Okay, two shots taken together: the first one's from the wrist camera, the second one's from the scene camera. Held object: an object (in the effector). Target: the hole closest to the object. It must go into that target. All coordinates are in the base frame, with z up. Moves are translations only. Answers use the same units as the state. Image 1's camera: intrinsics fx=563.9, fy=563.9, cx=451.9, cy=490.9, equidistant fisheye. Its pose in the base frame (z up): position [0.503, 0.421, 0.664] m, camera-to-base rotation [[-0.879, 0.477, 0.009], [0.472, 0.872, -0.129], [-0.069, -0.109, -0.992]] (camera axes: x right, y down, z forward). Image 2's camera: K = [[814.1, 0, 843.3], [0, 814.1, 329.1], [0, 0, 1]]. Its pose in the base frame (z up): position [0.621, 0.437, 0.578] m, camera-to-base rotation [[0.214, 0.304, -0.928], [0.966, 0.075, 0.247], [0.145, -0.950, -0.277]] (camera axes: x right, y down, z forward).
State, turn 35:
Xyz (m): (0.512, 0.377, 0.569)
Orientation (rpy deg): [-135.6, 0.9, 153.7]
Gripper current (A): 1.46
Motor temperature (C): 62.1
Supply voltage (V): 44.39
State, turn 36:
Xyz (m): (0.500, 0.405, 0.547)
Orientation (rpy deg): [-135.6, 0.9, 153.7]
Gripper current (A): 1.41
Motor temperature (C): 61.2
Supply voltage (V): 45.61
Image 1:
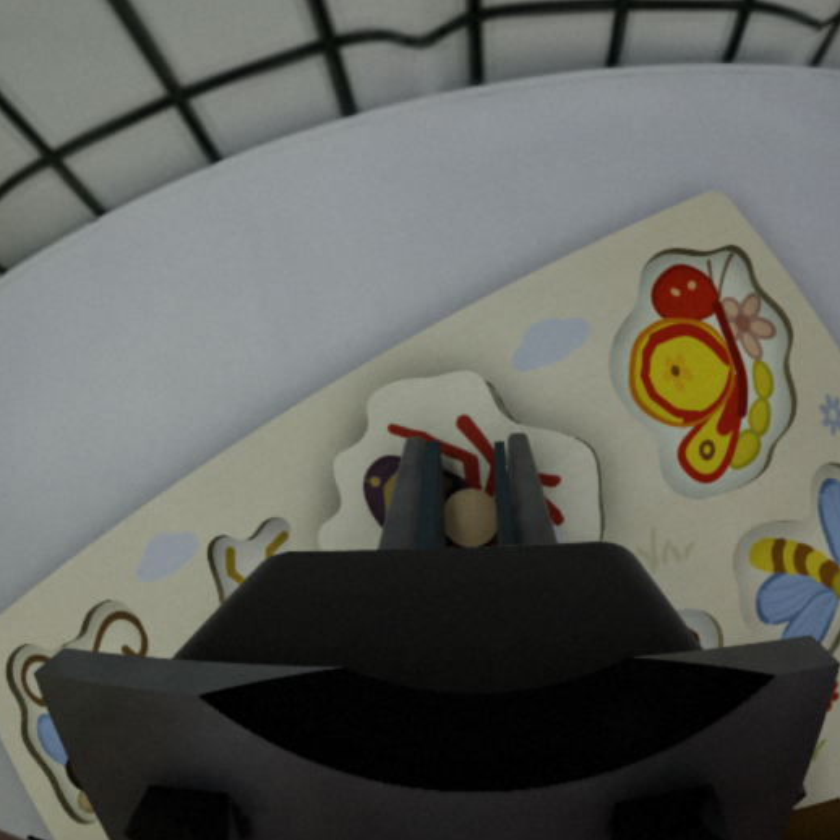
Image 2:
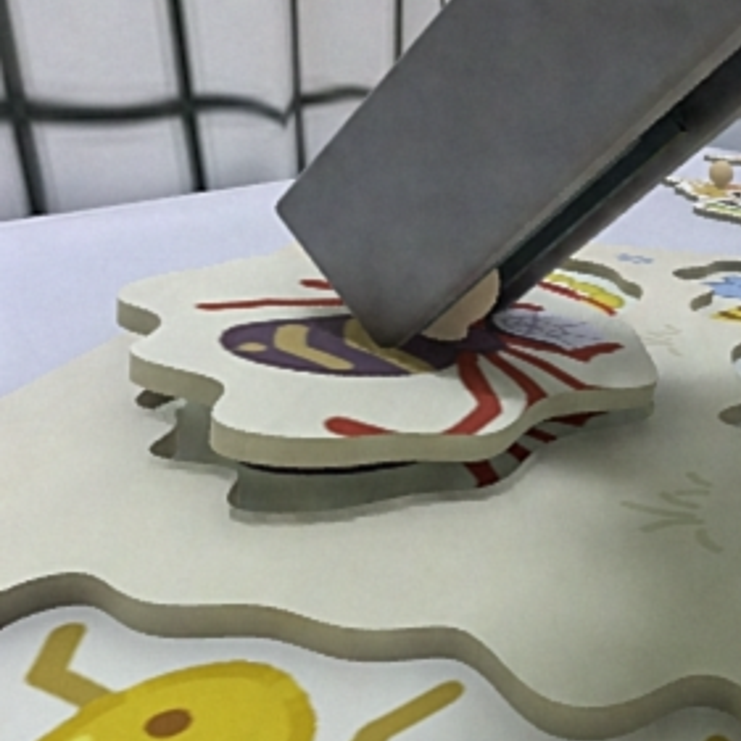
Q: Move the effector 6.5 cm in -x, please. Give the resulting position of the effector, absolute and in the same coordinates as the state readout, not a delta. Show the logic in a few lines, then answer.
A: Now at (0.500, 0.405, 0.547)
Move by (-0.065, 0.000, 0.000)
x: 0.500 - 0.065 = 0.435
y: 0.405 + 0.000 = 0.405
z: 0.547 + 0.000 = 0.547
=> (0.435, 0.405, 0.547)

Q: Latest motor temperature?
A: 61.2 C

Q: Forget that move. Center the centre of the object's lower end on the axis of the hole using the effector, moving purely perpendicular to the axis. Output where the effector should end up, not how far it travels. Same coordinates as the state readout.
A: (0.496, 0.405, 0.547)
